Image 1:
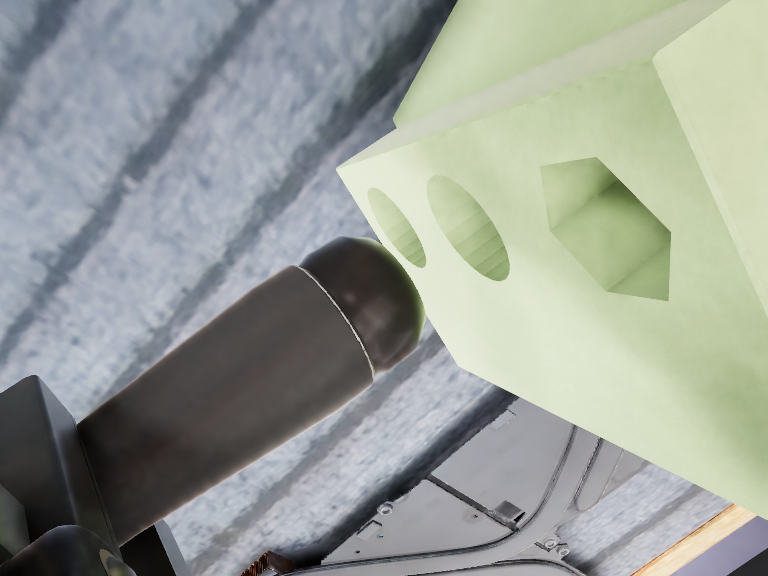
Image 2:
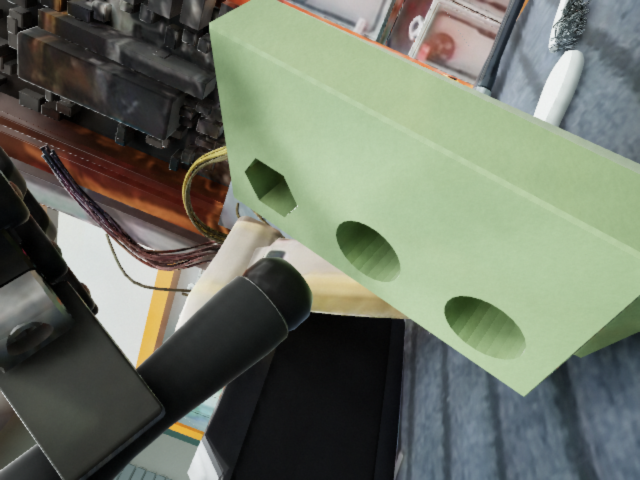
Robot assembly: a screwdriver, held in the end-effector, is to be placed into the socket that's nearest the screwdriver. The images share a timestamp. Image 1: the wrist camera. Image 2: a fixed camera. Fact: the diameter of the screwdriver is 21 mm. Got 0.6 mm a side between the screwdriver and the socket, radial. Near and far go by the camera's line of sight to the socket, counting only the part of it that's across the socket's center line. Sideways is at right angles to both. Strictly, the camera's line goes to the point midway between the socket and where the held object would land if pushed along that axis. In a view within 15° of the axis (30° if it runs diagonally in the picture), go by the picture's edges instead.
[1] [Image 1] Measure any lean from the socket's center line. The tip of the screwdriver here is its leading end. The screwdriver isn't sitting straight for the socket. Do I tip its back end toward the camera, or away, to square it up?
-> Away
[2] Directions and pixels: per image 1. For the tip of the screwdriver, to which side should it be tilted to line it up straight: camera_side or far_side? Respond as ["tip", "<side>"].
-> ["tip", "camera_side"]
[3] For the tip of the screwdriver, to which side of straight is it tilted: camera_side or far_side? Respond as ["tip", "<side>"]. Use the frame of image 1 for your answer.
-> ["tip", "far_side"]
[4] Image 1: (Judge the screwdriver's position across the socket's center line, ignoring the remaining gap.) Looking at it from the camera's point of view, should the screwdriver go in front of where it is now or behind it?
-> behind
